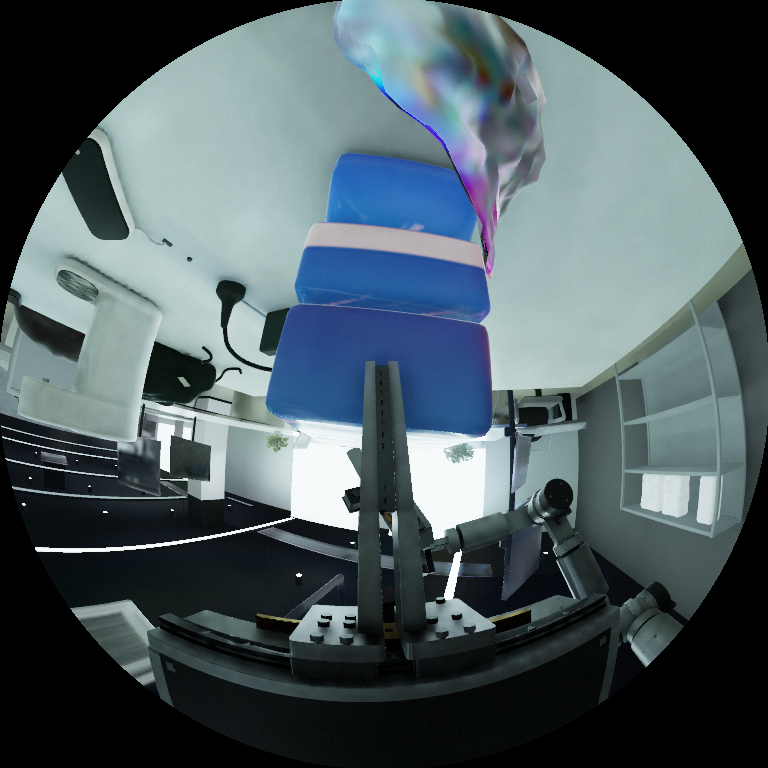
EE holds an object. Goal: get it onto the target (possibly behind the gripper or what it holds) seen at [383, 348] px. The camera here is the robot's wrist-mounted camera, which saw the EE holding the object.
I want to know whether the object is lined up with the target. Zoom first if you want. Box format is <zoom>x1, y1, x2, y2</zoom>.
<zoom>260, 210, 570, 520</zoom>
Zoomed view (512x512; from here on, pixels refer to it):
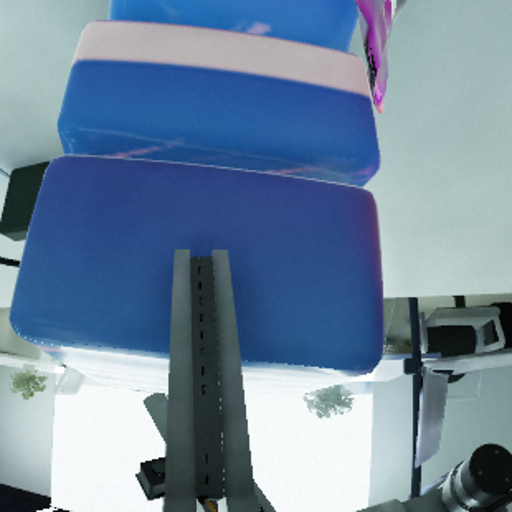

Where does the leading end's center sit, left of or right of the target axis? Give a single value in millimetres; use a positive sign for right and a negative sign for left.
1

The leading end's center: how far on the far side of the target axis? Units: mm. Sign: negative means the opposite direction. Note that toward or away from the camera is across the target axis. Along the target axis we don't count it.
-1

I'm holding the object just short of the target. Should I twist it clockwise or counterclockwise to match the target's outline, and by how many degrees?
Clockwise, 4 degrees.

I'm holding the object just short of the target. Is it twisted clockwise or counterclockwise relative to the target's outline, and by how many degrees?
Counterclockwise, 4 degrees.

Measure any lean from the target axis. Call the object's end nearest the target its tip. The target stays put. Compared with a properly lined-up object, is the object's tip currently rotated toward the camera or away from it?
The tip is rotated 4° away from the camera.

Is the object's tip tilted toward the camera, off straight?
No.
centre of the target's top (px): [203, 229]
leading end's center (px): [203, 251]
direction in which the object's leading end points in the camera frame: [0.09, -0.95, 0.31]
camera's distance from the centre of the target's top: 19.1 cm
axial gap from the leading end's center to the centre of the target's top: 11 mm
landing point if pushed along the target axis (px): [204, 228]
